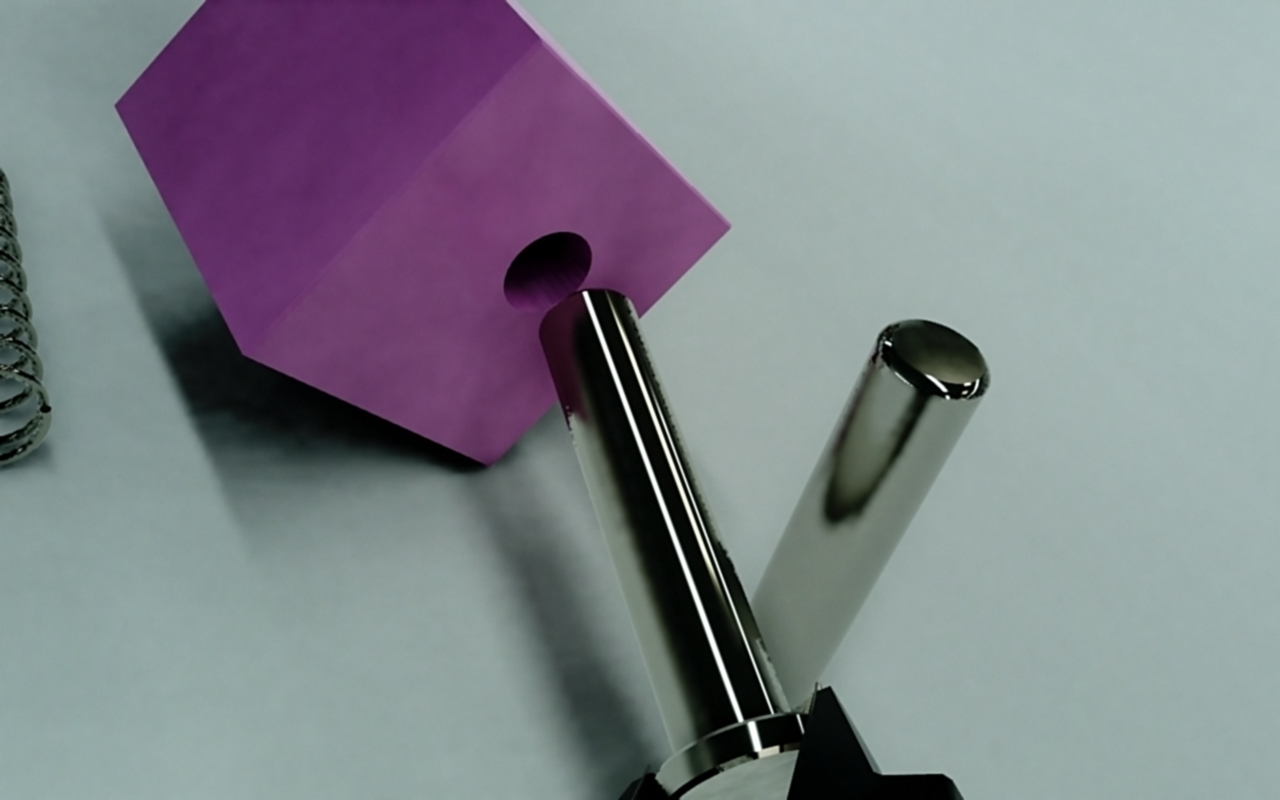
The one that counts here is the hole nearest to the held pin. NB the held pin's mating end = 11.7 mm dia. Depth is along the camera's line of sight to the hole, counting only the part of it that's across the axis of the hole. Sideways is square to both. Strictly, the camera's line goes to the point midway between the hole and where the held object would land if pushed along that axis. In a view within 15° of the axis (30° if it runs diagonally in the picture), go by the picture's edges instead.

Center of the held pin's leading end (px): [584, 316]
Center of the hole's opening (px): [548, 272]
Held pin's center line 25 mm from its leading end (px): [646, 490]
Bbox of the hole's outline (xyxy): [503, 231, 591, 312]
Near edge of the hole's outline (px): [527, 245]
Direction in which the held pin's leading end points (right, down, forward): [-0.29, -0.78, 0.56]
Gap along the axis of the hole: 11 mm
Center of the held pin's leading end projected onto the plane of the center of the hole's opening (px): [541, 261]
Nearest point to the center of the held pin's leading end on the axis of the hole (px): [591, 327]
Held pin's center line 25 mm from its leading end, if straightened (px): [697, 461]
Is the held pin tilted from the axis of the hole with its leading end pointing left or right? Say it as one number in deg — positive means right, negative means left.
+14.4
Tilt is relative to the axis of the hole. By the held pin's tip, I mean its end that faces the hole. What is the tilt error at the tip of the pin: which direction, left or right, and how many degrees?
Right, 14.4°
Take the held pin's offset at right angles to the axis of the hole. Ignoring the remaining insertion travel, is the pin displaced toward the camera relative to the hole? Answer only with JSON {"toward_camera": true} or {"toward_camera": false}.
{"toward_camera": true}
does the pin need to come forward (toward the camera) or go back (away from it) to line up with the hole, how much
back, 2 mm
